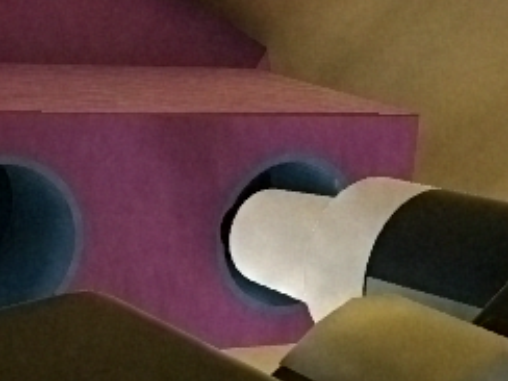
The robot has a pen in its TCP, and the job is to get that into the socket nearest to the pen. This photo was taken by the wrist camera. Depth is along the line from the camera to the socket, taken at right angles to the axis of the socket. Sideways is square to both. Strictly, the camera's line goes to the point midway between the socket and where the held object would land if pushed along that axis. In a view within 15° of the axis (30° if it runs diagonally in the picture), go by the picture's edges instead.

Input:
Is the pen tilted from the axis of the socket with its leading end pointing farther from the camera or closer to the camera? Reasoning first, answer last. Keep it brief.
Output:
If it were straight, the pen would be seen about 32° from end-on
It's seen about 40° from end-on
Its rear end leans 40 - 32 = 8° farther from the camera, so its leading end points closer to the camera
Answer: closer

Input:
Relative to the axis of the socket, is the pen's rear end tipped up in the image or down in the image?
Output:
up

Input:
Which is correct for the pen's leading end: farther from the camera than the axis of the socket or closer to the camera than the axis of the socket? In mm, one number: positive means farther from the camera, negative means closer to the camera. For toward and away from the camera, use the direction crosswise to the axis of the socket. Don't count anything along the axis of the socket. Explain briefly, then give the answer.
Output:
Leading end at [231, 225], socket at [289, 234]
Gap along the axis ≈ 6.5 mm
Pushed straight in, it lands at [205, 213]
Its miss has a component of 85.1 px closer to the camera
Scale that way ≈ 7.09 px/mm
Offset = 85.1 / 7.09 = 12.0 mm
Answer: -12.0

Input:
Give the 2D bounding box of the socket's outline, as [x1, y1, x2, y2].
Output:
[223, 161, 352, 305]

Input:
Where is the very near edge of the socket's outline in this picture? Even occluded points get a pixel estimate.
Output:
[231, 207]

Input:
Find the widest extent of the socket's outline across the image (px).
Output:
149 px

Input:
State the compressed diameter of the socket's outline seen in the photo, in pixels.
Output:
123 px

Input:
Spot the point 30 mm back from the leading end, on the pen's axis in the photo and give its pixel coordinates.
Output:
[421, 277]

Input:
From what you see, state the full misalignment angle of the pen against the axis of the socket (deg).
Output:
10 degrees
